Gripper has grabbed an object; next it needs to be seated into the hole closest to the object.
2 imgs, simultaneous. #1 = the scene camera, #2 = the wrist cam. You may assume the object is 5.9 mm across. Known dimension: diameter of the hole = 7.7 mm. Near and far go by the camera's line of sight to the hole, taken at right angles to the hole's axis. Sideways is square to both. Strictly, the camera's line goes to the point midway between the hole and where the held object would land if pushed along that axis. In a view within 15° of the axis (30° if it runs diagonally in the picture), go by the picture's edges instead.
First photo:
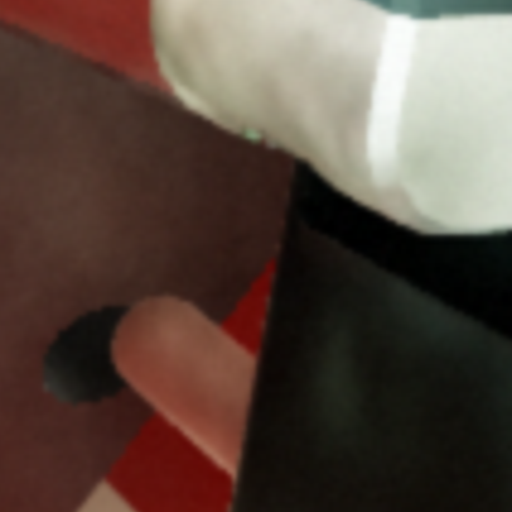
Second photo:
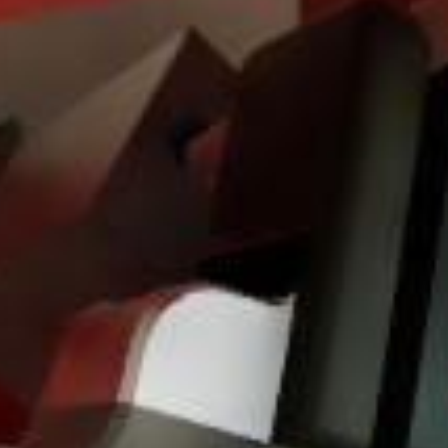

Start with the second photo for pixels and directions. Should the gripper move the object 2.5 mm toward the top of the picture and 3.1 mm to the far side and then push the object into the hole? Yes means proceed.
No. Swing the object's rear end 11° to the far side, pivoting on its leading end. Then make that move, and slide it straight in.
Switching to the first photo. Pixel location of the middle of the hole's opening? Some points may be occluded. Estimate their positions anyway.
[99, 355]
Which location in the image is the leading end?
[140, 327]
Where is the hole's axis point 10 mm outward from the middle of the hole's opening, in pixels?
[173, 462]
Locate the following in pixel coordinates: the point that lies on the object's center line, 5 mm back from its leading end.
[189, 370]
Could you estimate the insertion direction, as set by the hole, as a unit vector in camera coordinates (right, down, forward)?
[-0.49, -0.71, 0.51]
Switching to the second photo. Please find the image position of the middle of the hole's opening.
[194, 144]
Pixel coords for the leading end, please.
[202, 166]
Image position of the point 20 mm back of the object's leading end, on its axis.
[313, 102]
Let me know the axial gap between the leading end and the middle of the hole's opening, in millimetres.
2.2
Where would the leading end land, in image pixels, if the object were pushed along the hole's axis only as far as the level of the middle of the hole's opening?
[189, 173]
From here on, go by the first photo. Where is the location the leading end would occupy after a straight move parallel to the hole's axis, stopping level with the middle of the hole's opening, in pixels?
[123, 303]
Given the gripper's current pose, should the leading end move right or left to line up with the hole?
left
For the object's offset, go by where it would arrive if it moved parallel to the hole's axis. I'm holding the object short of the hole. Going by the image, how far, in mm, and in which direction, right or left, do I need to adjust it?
3.0 mm, left
